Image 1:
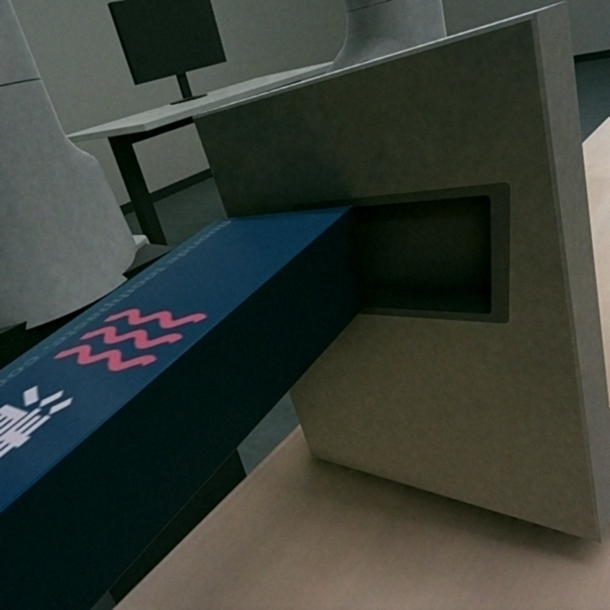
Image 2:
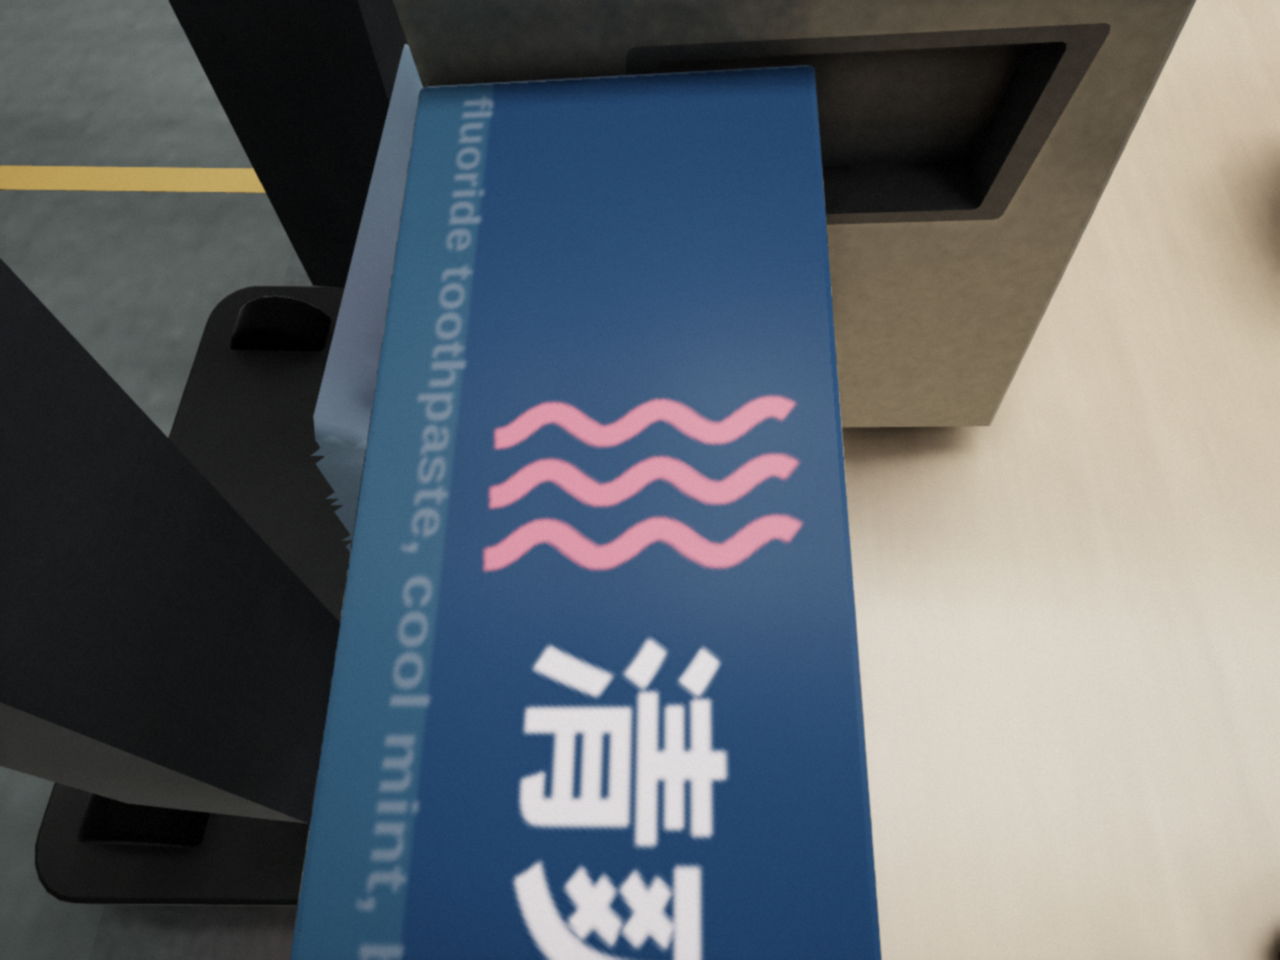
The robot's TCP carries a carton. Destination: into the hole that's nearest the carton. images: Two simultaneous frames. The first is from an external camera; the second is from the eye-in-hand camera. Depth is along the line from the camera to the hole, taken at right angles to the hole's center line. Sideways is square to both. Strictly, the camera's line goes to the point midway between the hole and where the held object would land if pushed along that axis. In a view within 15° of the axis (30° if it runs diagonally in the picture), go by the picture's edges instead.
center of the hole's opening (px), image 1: (390, 258)
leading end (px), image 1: (289, 256)
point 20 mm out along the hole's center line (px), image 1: (345, 294)
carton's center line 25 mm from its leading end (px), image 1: (231, 303)
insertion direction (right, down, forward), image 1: [0.62, -0.46, 0.64]
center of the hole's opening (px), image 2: (830, 141)
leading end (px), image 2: (609, 152)
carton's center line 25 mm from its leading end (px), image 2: (601, 295)
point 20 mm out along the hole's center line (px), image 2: (839, 244)
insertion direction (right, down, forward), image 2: [0.05, -0.88, 0.47]
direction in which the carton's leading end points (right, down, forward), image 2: [0.03, -0.92, 0.40]
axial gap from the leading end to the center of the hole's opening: 3 mm
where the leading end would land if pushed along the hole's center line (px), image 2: (610, 136)
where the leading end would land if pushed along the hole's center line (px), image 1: (296, 252)

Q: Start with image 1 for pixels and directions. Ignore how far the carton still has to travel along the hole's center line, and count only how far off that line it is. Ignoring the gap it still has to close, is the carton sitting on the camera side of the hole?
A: No

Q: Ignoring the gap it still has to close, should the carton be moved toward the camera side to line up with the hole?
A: Yes

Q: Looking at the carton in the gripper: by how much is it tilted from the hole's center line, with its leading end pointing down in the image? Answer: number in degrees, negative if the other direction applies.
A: -5

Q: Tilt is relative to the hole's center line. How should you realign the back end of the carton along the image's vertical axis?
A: Tilt it up
